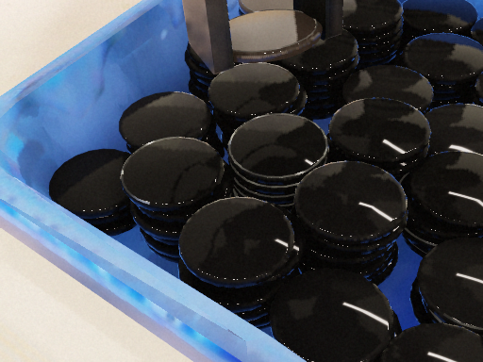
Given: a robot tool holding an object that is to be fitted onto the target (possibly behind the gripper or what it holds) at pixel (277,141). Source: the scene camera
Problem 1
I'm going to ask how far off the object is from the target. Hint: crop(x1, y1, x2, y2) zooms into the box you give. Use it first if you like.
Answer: crop(90, 0, 390, 300)
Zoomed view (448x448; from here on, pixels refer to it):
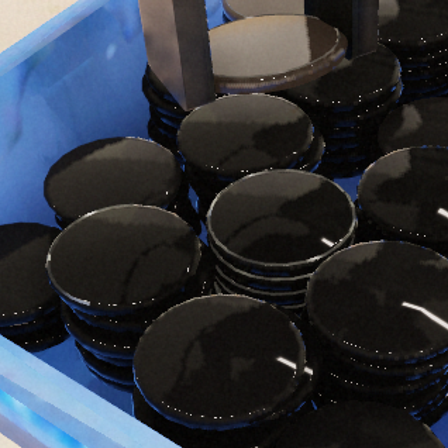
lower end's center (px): (263,58)
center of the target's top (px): (280,210)
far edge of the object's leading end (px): (262,27)
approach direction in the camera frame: [0.07, 0.72, 0.69]
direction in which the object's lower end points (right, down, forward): [0.14, 0.82, 0.56]
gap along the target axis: 39.4 mm
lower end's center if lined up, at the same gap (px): (275,70)

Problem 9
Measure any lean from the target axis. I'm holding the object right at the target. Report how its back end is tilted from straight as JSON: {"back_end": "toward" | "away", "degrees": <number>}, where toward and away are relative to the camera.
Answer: {"back_end": "away", "degrees": 9.0}

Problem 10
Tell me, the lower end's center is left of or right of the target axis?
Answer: left

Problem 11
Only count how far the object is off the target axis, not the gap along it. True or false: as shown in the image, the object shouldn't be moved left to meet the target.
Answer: True

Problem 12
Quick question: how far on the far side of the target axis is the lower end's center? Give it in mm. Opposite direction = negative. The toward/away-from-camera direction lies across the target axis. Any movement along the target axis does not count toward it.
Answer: 5.1

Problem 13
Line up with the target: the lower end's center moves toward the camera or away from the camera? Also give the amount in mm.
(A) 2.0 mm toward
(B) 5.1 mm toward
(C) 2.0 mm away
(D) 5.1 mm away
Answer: B
